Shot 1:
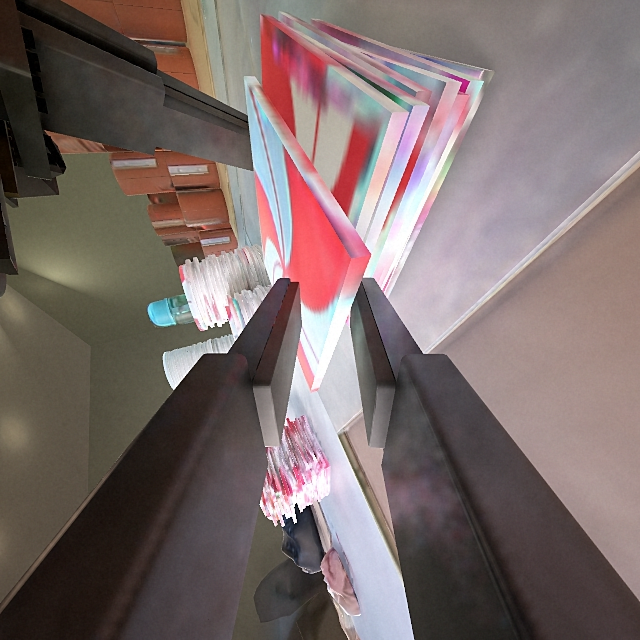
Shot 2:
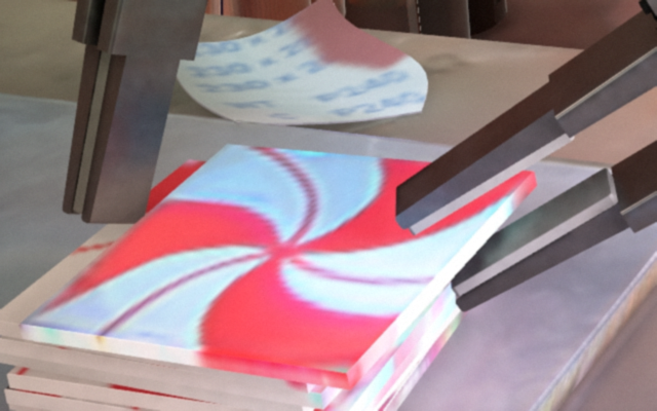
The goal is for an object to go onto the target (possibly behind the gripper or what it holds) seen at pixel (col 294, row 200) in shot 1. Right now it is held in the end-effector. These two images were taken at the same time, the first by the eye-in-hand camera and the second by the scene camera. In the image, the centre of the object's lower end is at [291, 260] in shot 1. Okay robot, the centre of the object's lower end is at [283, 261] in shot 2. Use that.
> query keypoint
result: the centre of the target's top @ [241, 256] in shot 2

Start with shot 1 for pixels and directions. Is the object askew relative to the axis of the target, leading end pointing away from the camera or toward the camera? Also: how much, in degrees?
4.1 degrees toward

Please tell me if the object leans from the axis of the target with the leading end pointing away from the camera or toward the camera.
toward

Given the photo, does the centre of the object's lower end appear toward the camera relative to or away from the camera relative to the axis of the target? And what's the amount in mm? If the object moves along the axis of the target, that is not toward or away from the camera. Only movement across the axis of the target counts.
10 mm toward

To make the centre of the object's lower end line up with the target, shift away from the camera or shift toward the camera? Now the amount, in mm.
10 mm away

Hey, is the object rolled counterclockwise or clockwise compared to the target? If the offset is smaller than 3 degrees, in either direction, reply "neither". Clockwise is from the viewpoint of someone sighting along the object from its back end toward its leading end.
neither
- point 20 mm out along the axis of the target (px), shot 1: [253, 204]
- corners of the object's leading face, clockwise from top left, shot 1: [255, 76], [371, 254], [318, 390], [269, 261]
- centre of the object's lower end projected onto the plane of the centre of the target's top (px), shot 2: [288, 293]
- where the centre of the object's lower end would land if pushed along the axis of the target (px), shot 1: [311, 256]
